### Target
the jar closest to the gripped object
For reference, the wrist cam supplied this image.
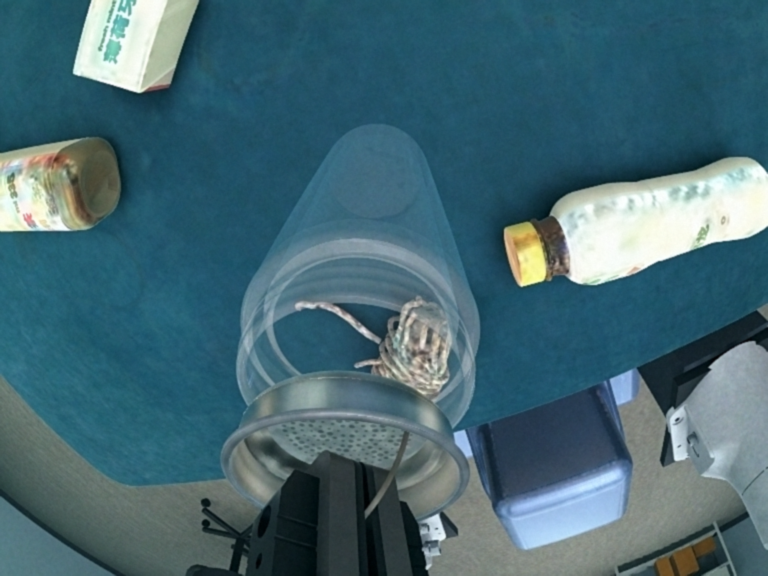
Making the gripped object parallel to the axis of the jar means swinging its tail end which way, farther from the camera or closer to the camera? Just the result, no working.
closer
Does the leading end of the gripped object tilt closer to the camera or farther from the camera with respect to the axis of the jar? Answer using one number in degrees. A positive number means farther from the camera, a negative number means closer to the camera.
-2
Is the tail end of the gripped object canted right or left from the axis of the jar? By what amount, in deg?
2 degrees right
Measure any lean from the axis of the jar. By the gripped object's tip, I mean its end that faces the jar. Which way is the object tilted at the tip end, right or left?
Left
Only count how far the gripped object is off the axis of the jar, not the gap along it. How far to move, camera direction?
3 mm toward the camera.
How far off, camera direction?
3 mm too far from the camera.
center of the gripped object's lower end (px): (347, 430)
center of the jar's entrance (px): (353, 396)
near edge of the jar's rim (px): (362, 304)
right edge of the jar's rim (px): (462, 404)
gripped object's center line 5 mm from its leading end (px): (346, 448)
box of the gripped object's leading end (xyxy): [254, 365, 441, 475]
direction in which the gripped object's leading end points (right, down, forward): [-0.01, -0.56, 0.83]
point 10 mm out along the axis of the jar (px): (350, 429)
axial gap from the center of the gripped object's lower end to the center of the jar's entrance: 8 mm
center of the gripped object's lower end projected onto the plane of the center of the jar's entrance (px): (349, 404)
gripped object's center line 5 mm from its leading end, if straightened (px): (345, 447)
